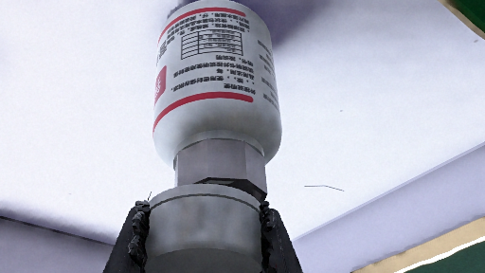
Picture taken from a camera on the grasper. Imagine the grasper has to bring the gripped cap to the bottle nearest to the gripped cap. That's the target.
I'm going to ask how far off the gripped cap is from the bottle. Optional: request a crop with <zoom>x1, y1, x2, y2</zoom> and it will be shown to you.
<zoom>90, 43, 320, 273</zoom>
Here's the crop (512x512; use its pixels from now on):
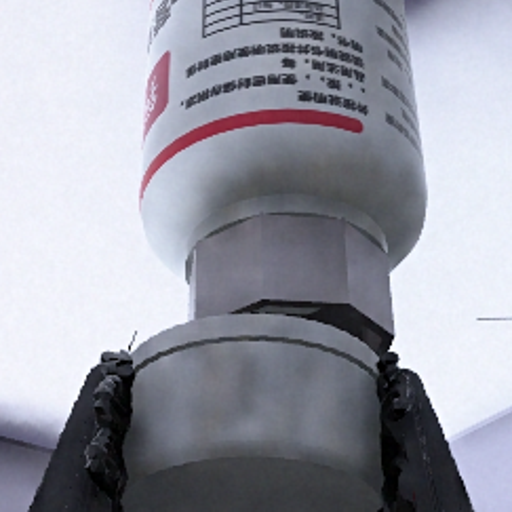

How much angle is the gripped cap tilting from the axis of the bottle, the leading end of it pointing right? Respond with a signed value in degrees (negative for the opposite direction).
2
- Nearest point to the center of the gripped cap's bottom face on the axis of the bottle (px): (290, 379)

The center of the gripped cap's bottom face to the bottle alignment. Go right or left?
Right

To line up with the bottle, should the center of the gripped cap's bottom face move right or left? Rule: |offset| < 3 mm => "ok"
Right
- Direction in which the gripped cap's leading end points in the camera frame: [-0.02, -0.81, 0.59]
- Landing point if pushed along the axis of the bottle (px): (254, 352)
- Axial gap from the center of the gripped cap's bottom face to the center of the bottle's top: 3.5 mm
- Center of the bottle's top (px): (289, 352)
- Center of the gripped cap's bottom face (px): (254, 380)
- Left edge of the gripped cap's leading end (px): (121, 380)

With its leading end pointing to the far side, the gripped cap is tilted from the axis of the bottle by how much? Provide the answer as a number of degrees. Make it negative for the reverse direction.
1

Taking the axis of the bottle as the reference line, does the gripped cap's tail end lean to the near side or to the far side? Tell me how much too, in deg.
1° to the near side
